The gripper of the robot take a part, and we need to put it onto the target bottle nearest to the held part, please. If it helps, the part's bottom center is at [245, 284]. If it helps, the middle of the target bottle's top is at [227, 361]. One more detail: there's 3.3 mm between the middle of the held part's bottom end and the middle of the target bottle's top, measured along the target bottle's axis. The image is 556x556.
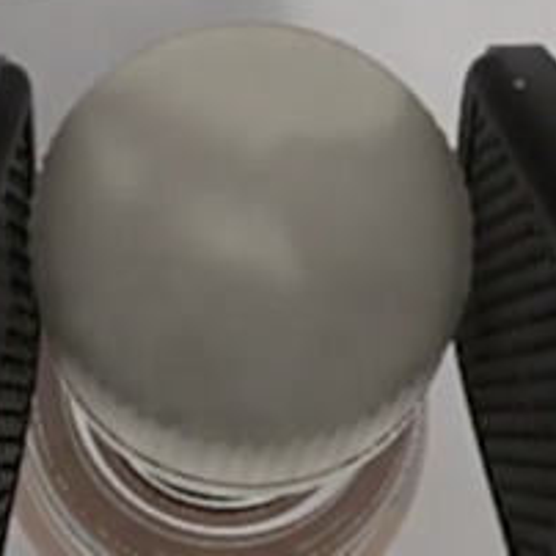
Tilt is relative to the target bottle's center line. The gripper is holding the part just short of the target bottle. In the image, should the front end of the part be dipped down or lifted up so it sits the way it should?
up
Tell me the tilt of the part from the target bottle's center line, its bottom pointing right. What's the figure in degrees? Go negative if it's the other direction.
0
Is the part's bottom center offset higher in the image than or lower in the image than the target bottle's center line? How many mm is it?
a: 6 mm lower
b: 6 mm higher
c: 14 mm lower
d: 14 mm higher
b
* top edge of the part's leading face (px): [241, 96]
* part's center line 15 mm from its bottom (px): [251, 216]
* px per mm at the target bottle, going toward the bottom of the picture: 13.3
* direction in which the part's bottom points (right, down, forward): [0.00, 0.52, 0.86]
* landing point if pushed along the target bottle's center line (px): [243, 288]
